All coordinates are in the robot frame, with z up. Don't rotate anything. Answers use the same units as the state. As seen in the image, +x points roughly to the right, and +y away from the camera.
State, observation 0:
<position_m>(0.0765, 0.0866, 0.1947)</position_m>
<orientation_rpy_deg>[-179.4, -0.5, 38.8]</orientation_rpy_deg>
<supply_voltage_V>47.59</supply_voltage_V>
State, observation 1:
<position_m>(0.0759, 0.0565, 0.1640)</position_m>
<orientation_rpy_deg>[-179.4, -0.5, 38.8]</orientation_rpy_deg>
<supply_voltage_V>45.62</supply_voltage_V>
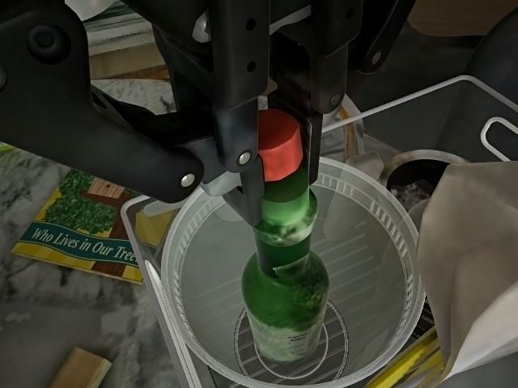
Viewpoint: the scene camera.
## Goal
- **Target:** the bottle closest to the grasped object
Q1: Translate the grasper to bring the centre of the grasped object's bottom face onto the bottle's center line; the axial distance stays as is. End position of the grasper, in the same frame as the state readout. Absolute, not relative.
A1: (0.0792, 0.0483, 0.1640)
